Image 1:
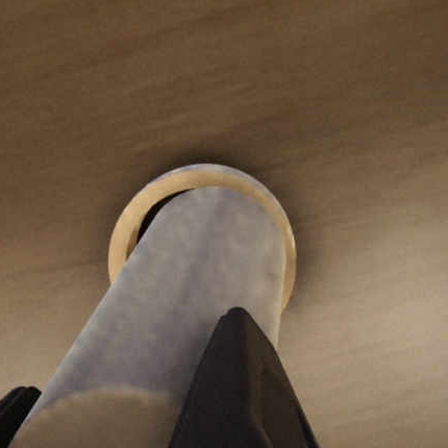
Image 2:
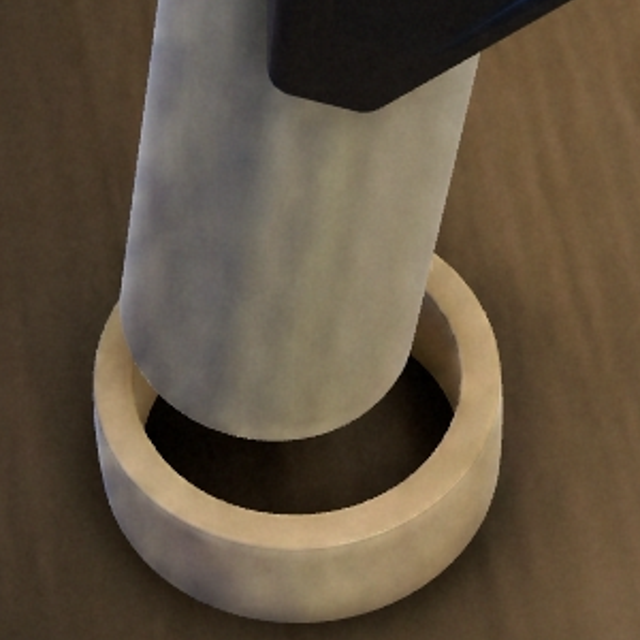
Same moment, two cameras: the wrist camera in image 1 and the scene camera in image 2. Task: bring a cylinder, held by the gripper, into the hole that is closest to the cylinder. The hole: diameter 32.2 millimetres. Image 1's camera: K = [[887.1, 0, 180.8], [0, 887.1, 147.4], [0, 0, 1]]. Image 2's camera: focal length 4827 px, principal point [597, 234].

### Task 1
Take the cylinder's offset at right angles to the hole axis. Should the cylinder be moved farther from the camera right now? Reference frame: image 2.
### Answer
No
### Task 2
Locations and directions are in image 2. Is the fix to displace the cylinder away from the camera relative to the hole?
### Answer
No
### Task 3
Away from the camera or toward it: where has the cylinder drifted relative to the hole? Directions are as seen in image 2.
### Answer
Away from it
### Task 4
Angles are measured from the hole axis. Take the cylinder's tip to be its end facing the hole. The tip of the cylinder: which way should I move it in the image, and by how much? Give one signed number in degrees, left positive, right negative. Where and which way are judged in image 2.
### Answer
-7°
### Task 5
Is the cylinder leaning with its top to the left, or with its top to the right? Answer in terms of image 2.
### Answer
Top to the right
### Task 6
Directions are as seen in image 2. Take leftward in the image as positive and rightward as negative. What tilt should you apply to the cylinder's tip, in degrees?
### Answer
-7°
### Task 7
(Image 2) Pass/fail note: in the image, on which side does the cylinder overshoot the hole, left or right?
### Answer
Left
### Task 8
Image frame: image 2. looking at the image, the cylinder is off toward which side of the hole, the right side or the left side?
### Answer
the left side
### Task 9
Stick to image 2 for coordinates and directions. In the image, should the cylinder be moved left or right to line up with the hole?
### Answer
Right
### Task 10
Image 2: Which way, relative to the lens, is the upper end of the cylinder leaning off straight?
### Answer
Toward the lens
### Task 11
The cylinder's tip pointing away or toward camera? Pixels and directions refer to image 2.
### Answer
away
